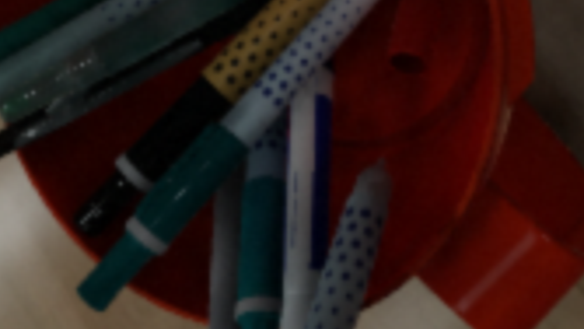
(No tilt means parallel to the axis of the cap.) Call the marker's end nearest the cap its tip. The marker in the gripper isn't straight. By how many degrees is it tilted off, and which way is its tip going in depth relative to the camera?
12°, tip away from the camera
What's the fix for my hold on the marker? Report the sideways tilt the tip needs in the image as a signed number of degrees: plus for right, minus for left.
-3°
